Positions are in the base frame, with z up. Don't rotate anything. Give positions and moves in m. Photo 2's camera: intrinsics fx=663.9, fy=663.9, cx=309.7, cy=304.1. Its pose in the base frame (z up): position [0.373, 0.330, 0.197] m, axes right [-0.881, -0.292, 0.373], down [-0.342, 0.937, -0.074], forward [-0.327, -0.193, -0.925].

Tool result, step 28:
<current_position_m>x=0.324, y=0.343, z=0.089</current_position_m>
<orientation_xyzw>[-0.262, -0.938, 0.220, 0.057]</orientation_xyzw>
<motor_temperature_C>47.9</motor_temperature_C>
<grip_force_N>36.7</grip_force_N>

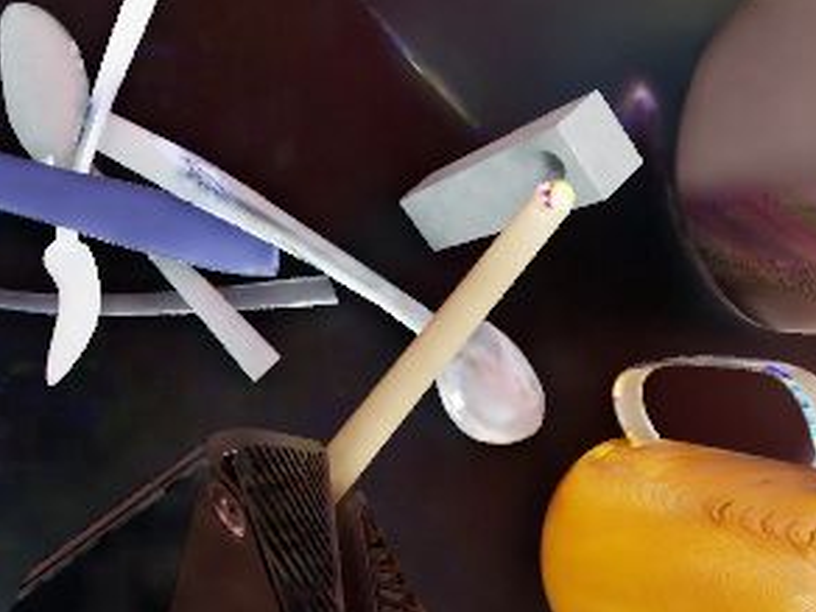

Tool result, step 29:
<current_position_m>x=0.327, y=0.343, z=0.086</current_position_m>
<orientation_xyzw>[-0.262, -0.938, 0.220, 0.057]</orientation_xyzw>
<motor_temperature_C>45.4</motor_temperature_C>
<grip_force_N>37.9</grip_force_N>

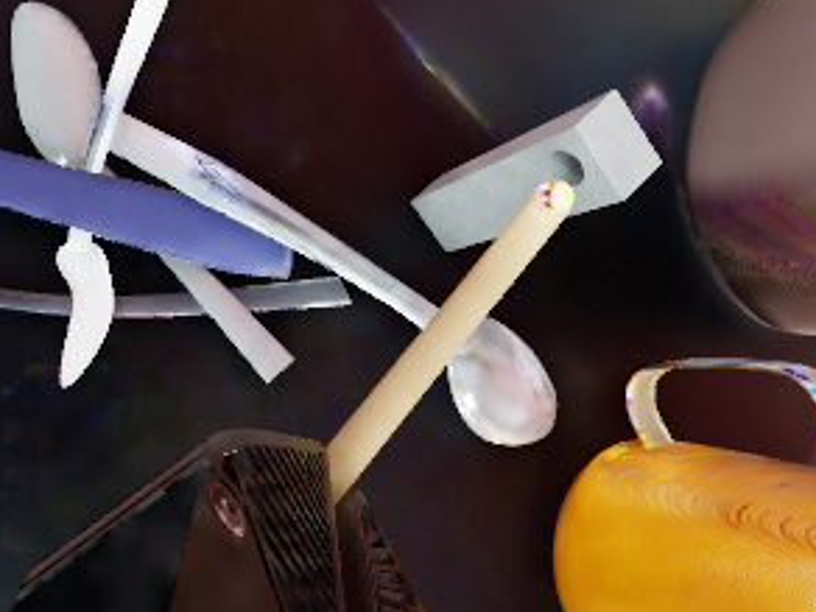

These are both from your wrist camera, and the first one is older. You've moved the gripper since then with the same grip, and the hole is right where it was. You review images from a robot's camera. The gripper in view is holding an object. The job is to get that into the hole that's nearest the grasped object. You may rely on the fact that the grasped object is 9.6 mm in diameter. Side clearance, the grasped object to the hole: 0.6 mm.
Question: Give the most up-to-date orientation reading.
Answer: [-0.262, -0.938, 0.220, 0.057]
